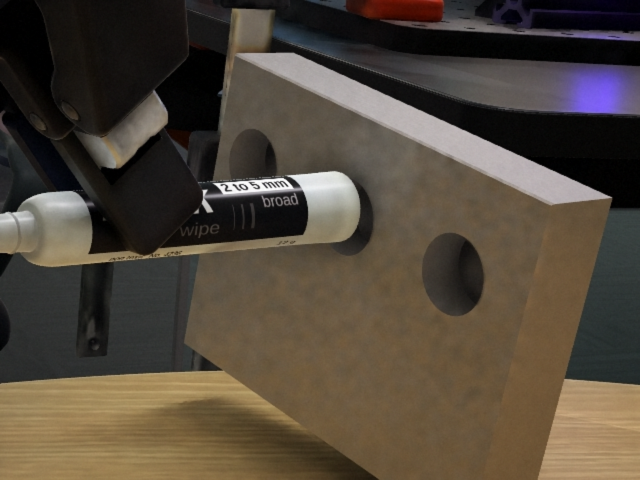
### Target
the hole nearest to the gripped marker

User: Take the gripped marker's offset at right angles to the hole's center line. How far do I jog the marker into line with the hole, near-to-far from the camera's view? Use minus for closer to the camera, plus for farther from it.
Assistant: +1.0 mm
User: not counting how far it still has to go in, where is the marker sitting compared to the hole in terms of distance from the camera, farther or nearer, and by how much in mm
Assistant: nearer, 1.0 mm
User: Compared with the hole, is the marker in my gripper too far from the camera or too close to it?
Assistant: It's too close to the camera.
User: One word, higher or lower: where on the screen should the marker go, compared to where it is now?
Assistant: lower
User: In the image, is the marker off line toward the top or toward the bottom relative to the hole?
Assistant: Toward the top
